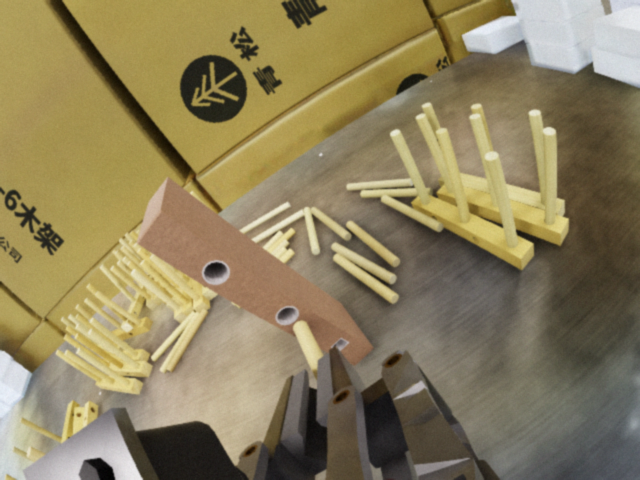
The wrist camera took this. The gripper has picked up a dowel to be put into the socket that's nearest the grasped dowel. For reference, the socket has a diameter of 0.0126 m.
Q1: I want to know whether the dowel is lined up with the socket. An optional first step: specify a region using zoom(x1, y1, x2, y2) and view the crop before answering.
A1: zoom(240, 270, 340, 370)
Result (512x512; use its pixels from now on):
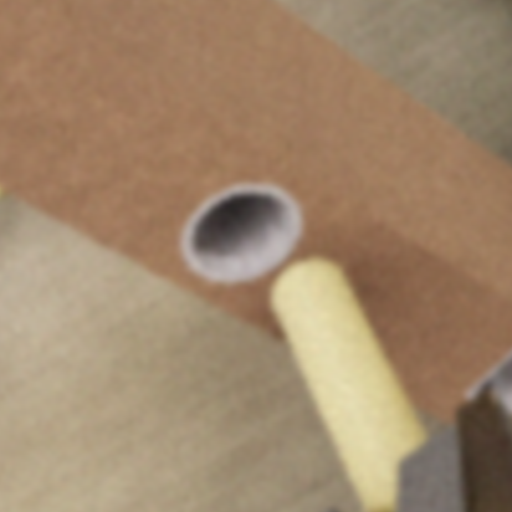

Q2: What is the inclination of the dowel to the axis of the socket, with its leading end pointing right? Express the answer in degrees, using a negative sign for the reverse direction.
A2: 1

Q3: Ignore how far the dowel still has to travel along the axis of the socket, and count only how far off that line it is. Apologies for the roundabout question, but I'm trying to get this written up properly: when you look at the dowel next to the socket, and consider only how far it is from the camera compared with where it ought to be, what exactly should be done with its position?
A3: Move it closer to the camera

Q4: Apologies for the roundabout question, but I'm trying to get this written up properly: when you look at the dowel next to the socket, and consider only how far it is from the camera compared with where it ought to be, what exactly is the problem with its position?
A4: It's too far from the camera
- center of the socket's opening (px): (242, 234)
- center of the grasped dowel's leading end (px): (307, 286)
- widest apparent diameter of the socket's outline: 107 px
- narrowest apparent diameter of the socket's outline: 78 px
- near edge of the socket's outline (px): (224, 198)
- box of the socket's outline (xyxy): [191, 192, 292, 275]
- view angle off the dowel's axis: 45 degrees
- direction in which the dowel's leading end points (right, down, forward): [-0.35, -0.43, 0.83]
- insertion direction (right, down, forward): [-0.37, -0.43, 0.82]
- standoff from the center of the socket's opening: 3 mm
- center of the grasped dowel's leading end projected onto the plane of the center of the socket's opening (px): (297, 268)
